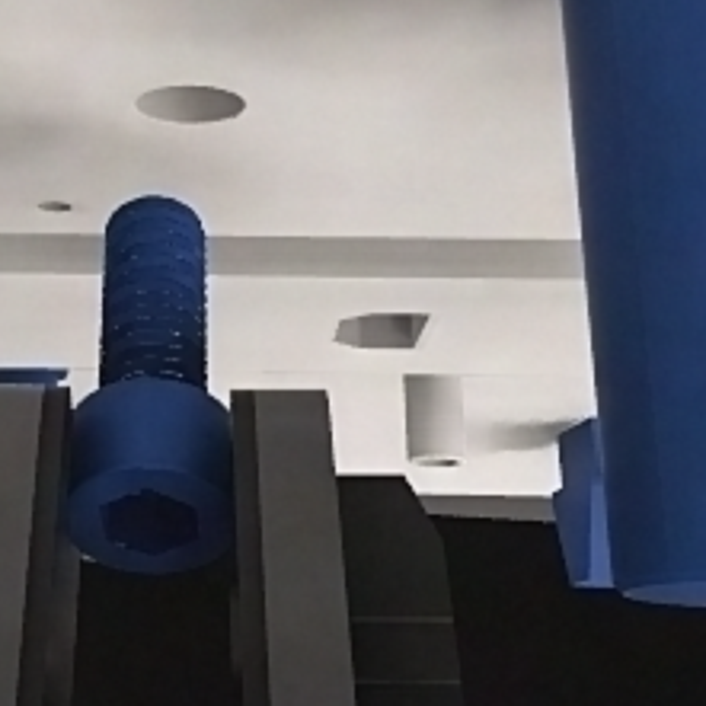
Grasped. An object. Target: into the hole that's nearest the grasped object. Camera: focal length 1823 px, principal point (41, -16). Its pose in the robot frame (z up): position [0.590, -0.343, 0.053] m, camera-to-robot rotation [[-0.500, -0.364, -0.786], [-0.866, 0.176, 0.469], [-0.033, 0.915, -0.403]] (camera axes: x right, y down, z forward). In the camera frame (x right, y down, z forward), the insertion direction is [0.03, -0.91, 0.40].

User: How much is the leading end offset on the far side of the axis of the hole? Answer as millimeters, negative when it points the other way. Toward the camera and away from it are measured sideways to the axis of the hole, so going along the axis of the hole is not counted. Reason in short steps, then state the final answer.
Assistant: Leading end at (155, 231), hole at (189, 106)
Gap along the axis ≈ 10.4 mm
Pushed straight in, it lands at (156, 112)
Its miss has a component of 6.8 px away from the camera
Scale that way ≈ 4.04 px/mm
Offset = 6.8 / 4.04 = 1.7 mm
Answer: 1.7
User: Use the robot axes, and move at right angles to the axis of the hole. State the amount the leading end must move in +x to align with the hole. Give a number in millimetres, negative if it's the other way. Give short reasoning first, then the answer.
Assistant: Move right ≈ 2.8 mm, along [-0.44, -0.90, 0.00]
Move away from the camera ≈ -1.7 mm, along [-0.90, 0.44, 0.00]
x: 2.8 × -0.44 + -1.7 × -0.9 = 0.3 mm
Answer: 0.3
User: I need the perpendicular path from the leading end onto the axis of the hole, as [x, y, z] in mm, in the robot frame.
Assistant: [0.3, -3.3, 0.0]
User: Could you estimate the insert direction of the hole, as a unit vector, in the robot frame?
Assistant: [0.00, 0.00, -1.00]
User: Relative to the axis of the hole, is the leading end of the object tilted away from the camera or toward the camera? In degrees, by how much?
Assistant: away, 27 degrees
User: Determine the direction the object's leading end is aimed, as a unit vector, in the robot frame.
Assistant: [-0.41, 0.20, -0.89]
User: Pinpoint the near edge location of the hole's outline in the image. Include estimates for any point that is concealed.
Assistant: (190, 87)
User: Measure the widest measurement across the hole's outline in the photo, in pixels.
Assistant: 108 px
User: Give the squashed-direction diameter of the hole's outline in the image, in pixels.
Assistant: 37 px
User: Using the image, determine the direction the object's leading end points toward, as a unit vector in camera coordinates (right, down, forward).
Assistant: [0.06, -0.63, 0.78]
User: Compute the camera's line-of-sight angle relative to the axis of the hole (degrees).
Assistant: 70 degrees
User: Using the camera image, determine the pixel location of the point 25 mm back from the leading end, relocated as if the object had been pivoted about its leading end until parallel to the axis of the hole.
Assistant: (152, 544)
